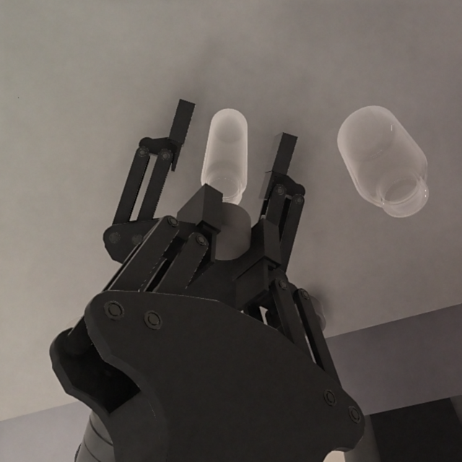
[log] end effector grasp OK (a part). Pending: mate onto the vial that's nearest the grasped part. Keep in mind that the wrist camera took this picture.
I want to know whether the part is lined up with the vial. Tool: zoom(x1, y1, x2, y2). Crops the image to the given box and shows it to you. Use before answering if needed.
zoom(170, 170, 270, 270)
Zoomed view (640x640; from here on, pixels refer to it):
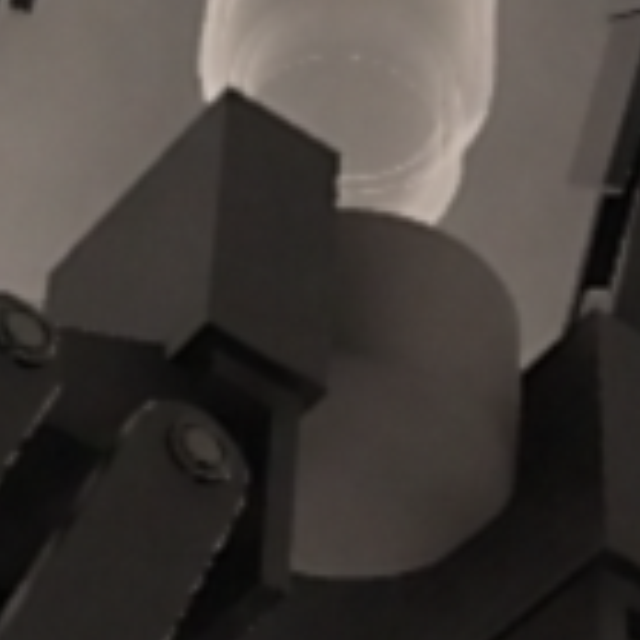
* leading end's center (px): (351, 321)
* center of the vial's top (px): (337, 163)
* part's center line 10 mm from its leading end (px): (340, 445)
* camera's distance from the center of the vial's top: 19.9 cm
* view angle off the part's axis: 46.0°
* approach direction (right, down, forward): [0.03, -0.54, 0.84]
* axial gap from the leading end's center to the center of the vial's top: 18 mm
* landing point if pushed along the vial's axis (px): (362, 176)
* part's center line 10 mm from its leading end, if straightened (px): (344, 412)
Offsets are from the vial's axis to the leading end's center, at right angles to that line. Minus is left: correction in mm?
-2 mm
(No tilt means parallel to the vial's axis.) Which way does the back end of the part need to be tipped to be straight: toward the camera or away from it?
The back end needs to be tipped toward the camera.
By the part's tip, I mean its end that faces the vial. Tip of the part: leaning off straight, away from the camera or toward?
Toward
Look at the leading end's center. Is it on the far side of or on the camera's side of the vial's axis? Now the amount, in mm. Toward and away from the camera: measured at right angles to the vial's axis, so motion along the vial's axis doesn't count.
far side, 1 mm
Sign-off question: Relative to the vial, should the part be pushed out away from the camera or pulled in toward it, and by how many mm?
In toward the camera, 1 mm
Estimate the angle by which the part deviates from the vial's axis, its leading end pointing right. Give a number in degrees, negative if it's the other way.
0.5
